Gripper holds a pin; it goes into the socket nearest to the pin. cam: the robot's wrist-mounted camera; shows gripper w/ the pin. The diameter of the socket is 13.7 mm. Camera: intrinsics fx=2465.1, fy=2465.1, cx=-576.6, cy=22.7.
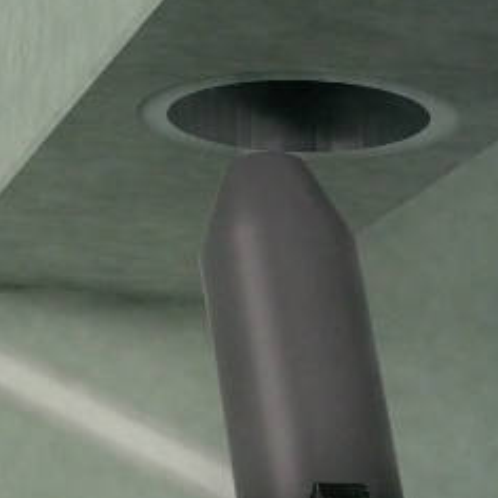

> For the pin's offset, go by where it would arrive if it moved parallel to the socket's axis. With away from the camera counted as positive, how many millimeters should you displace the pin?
4 mm
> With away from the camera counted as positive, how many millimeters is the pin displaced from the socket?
-4 mm
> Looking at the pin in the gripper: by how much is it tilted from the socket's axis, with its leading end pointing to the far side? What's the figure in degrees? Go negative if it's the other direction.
5
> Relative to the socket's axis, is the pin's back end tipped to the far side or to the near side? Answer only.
near side
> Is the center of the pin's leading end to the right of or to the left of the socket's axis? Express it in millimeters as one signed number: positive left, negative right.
2
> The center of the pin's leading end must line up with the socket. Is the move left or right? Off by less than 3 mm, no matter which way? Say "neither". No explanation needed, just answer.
neither
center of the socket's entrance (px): (296, 117)
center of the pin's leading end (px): (262, 163)
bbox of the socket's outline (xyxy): [166, 79, 430, 152]
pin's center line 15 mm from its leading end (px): (308, 435)
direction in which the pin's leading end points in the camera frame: [-0.01, -0.90, 0.43]
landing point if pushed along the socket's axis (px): (263, 98)
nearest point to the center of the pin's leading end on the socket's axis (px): (295, 181)
